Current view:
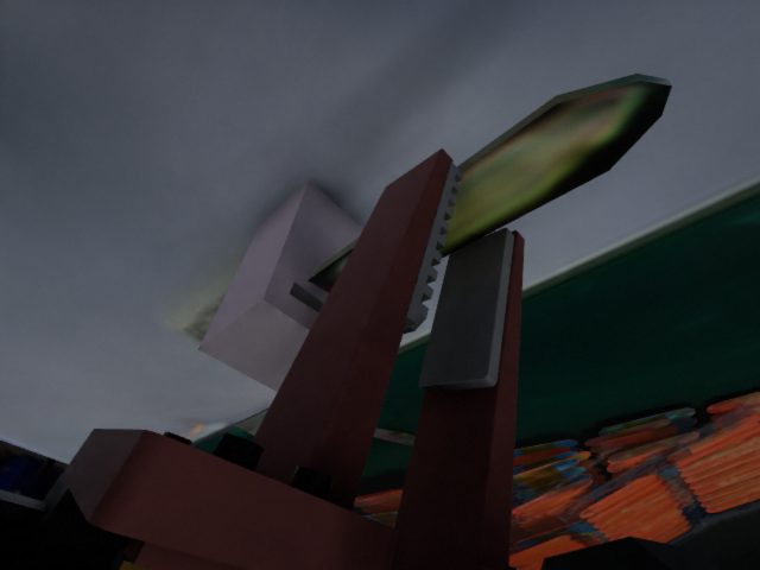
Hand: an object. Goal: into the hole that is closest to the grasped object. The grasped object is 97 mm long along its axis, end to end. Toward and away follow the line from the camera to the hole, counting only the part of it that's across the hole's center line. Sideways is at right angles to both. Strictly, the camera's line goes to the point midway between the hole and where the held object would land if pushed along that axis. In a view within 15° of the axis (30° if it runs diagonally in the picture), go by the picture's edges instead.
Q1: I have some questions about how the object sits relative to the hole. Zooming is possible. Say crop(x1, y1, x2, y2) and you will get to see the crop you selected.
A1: crop(250, 120, 520, 390)
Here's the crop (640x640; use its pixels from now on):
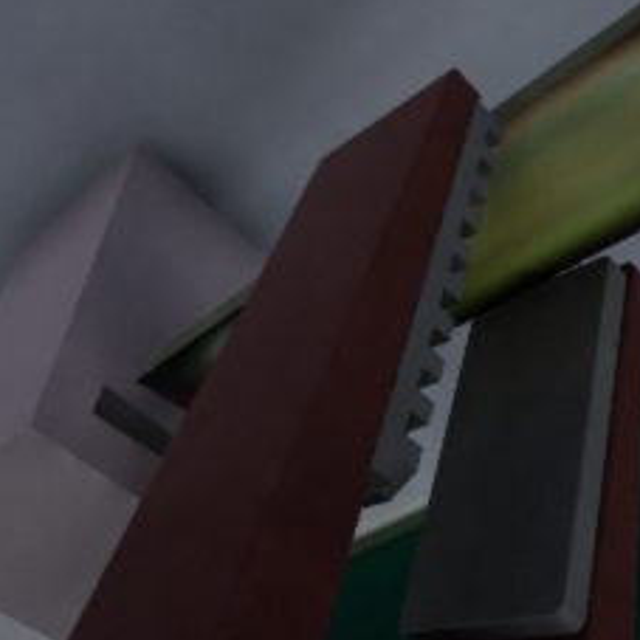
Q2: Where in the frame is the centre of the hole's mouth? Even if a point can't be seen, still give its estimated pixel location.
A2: x=152, y=437
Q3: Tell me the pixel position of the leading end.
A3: x=191, y=404
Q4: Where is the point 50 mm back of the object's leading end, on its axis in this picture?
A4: x=480, y=223
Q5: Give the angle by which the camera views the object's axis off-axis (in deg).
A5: 45.2°
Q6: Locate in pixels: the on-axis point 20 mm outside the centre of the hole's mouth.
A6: x=250, y=368
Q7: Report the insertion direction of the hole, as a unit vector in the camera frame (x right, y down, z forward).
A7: [-0.73, 0.48, 0.48]
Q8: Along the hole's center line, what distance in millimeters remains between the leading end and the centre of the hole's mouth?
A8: 8.6 mm
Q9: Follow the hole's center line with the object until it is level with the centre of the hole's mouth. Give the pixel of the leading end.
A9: x=151, y=433
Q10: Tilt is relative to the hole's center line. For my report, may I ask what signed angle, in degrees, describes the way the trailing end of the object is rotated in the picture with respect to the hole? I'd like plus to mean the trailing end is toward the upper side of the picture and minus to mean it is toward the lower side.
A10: -2.1°
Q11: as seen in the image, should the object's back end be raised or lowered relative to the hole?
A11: it should be raised.
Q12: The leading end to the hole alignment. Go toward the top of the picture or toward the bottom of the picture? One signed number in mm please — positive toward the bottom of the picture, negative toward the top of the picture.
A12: 0.6
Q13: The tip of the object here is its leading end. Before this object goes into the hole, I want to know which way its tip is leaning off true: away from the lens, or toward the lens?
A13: Away from the lens
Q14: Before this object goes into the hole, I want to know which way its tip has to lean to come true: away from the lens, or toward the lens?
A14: Toward the lens
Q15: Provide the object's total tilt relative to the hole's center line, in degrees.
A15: 9.9°
